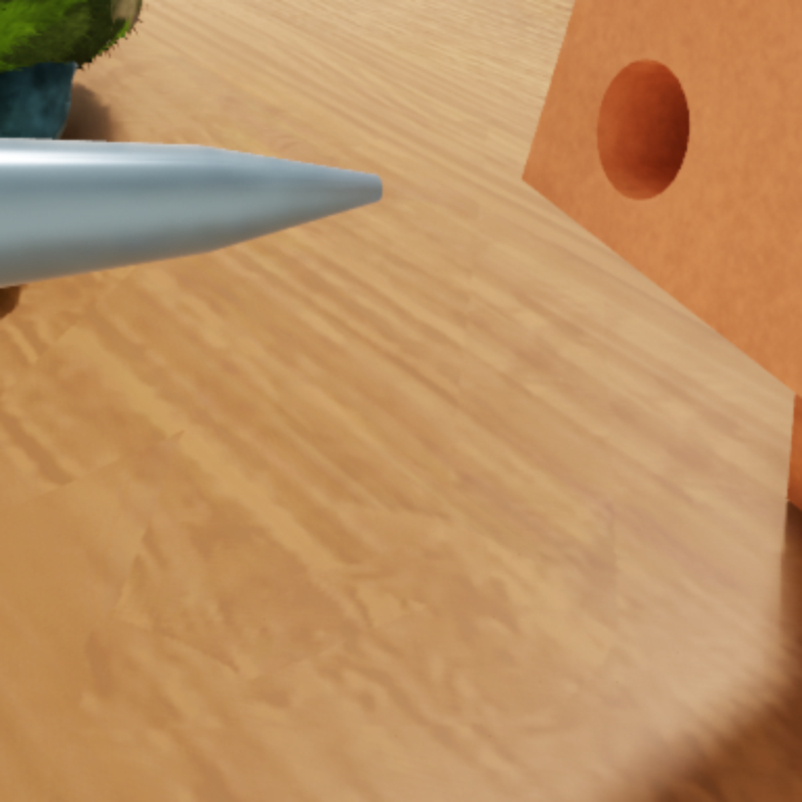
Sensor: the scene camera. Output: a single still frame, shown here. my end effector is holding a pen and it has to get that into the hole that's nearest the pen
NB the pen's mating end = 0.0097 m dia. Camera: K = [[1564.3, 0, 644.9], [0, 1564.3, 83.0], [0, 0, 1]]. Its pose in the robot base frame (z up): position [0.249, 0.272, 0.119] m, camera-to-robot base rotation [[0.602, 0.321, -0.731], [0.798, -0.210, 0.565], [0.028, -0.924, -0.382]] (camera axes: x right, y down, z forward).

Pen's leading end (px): (375, 188)
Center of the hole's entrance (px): (641, 129)
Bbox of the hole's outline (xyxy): [596, 58, 689, 200]
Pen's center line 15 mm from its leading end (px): (172, 201)
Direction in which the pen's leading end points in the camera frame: [0.78, -0.02, 0.63]
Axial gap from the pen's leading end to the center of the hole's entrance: 29.0 mm

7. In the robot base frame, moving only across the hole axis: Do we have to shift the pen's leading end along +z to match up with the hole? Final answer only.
Yes

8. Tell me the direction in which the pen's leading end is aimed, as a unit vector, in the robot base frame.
[0.01, 0.98, -0.20]

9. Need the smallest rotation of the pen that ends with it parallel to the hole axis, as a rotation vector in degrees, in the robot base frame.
[-6, 0, 0]

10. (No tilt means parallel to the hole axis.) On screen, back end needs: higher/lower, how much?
Higher, 5°

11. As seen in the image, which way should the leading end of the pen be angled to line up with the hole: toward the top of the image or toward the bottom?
bottom

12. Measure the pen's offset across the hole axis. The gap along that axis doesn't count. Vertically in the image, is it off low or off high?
Low

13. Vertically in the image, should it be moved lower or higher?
Higher

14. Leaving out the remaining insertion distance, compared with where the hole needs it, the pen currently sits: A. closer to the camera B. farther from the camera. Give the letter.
A

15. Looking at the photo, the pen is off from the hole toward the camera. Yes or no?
Yes

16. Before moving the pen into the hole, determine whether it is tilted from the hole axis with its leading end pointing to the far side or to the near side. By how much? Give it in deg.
Near side, 2°

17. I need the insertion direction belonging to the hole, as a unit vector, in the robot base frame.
[0.00, 0.95, -0.30]
